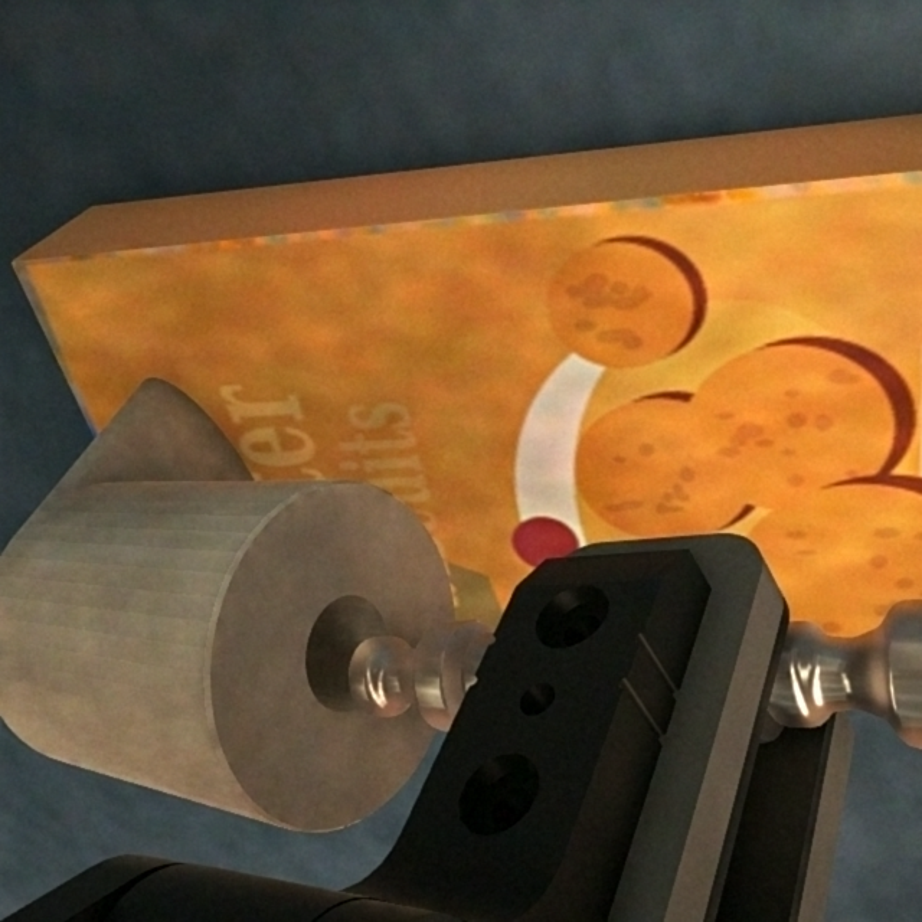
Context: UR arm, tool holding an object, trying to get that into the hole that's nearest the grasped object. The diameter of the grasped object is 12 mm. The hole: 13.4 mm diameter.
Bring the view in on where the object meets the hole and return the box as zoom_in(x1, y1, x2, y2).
zoom_in(210, 500, 520, 810)
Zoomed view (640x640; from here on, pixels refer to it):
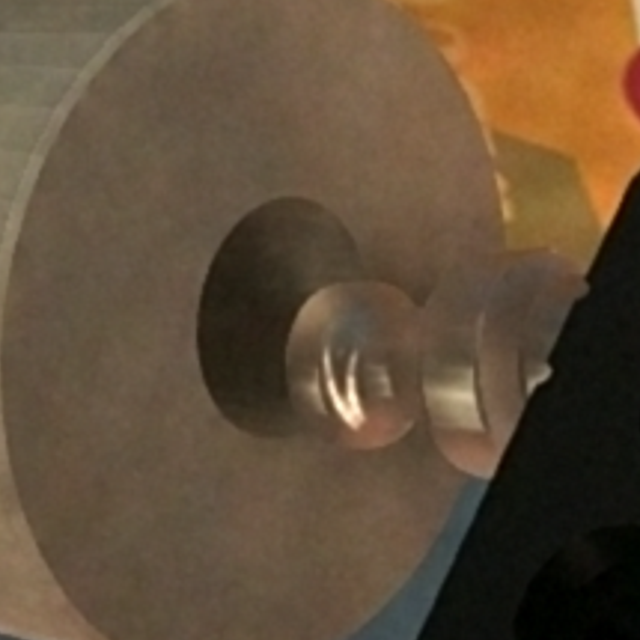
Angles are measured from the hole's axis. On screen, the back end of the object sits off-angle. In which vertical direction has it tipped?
Up
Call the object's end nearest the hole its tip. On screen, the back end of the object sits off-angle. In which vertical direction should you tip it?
Down
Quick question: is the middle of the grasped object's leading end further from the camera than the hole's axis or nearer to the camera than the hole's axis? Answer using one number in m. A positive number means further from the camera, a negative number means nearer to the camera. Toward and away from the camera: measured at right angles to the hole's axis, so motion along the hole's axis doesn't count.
0.003
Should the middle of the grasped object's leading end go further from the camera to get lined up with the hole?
No
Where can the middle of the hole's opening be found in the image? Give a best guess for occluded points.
(285, 317)
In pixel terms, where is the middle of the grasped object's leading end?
(326, 364)
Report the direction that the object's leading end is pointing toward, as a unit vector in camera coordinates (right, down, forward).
[-0.78, 0.13, 0.61]
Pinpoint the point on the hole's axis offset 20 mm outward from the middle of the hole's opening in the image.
(568, 355)
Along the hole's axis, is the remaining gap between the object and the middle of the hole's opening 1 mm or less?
Yes
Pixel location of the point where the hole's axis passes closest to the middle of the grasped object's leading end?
(293, 318)
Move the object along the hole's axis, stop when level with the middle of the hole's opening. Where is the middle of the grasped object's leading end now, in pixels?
(318, 363)
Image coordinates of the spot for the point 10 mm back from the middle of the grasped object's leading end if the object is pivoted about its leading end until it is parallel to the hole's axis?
(460, 384)
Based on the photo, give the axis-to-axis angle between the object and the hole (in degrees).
6°
